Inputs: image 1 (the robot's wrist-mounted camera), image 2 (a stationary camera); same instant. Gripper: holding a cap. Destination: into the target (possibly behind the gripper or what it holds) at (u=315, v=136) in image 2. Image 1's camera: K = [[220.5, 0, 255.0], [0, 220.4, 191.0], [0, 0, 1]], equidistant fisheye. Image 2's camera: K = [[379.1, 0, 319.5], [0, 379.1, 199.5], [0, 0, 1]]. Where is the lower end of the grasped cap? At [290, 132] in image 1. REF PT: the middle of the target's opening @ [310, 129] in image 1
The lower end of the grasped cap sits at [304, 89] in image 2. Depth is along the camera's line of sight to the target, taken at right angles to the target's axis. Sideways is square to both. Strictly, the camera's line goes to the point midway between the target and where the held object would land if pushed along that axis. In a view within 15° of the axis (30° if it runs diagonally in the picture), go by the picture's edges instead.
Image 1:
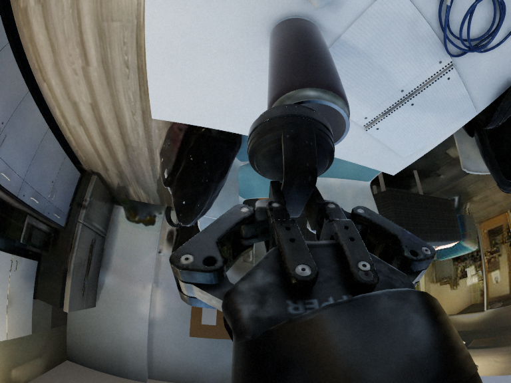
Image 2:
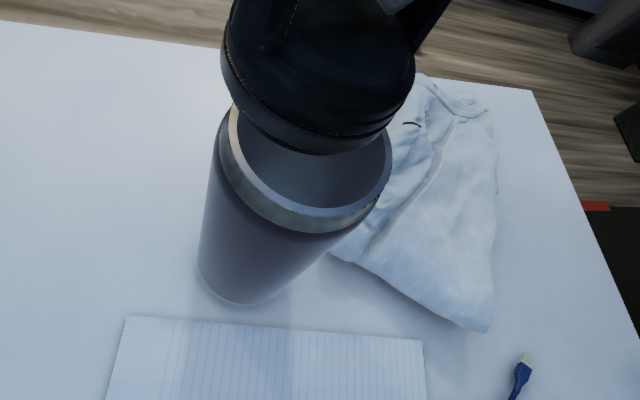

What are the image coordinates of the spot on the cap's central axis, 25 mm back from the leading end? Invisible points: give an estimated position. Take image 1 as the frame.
[291, 153]

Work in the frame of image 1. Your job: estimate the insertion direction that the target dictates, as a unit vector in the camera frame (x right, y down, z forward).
[0.06, -0.90, 0.43]

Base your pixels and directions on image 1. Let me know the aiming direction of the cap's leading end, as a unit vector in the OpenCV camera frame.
[0.06, -0.87, 0.48]

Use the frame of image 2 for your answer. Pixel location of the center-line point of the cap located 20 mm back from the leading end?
[321, 56]

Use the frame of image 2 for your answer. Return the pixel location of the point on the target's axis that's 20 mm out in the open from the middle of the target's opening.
[331, 109]

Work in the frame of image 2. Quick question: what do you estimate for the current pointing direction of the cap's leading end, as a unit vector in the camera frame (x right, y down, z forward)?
[-0.37, 0.42, 0.83]

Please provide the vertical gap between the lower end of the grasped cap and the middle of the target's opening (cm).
0.7 cm

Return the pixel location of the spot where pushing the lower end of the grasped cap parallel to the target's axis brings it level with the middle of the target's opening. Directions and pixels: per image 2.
[300, 99]

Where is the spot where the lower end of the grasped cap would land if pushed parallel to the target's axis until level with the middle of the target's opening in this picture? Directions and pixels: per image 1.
[289, 127]

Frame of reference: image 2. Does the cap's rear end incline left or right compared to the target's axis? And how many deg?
Right, 2 deg

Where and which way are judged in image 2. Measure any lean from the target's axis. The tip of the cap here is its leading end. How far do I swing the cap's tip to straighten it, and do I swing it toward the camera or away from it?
3°, away from the camera

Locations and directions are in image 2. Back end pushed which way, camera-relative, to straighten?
Toward the camera.

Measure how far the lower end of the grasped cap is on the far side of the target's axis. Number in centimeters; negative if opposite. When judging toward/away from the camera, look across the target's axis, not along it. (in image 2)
+1.5

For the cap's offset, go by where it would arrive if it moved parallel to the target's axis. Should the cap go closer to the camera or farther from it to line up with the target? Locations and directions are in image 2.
Closer

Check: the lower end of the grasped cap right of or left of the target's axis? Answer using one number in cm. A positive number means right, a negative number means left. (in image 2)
-1.4

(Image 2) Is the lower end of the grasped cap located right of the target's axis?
No

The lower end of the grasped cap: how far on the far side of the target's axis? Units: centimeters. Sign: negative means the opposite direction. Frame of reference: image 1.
-0.5

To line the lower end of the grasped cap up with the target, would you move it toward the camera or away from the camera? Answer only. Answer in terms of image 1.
Away

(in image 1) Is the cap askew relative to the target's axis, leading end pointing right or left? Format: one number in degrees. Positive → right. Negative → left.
-1
